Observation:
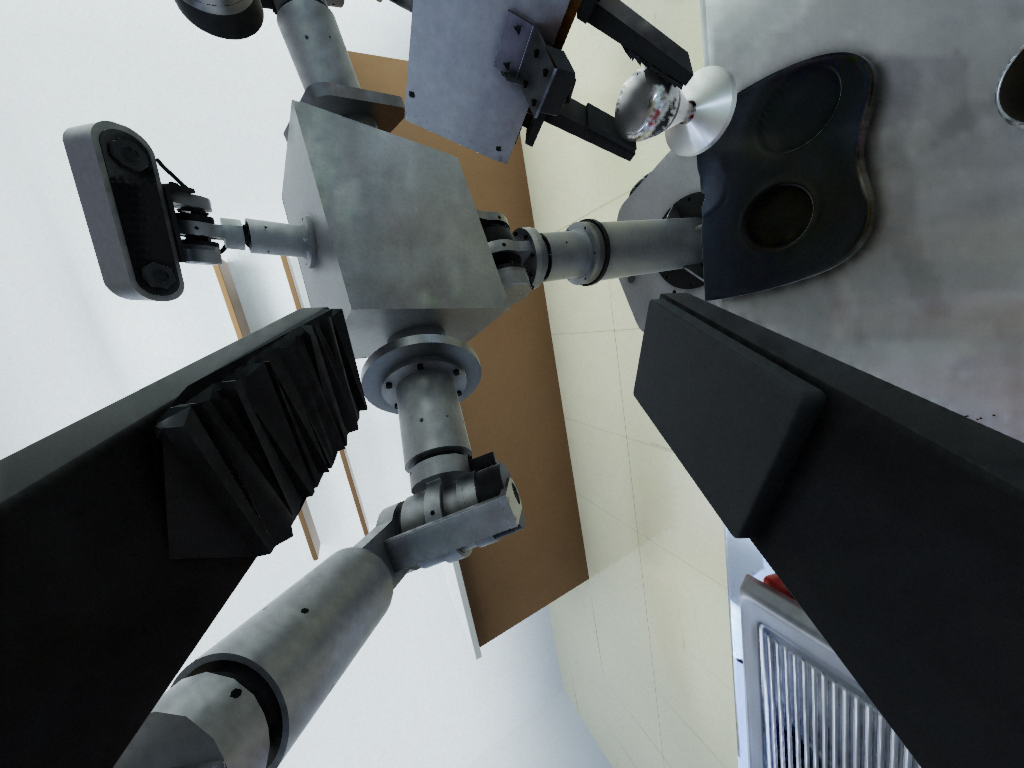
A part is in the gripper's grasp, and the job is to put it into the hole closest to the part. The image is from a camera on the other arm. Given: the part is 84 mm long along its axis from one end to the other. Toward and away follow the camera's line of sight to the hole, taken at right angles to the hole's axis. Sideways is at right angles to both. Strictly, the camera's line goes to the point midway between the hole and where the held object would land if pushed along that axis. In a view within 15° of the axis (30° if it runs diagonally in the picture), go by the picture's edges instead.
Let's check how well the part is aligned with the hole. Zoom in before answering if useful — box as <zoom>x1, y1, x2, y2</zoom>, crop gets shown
<zoom>540, 0, 850, 310</zoom>
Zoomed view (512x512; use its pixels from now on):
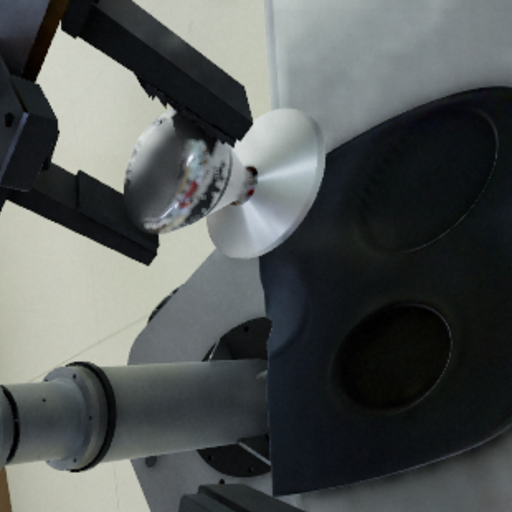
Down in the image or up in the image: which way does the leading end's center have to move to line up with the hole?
Up
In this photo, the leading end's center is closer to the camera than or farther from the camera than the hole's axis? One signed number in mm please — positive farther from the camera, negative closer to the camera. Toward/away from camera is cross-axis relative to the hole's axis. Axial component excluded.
+9
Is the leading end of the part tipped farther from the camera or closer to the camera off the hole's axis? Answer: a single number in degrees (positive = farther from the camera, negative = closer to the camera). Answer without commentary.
+4
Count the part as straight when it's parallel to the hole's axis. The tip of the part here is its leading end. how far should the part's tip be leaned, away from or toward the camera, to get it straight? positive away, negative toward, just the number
-4°
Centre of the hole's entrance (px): x=418, y=184
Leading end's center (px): x=263, y=189
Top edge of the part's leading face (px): x=295, y=110
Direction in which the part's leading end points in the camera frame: [0.84, -0.29, 0.46]
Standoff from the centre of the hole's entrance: 118 mm
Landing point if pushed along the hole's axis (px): x=389, y=208
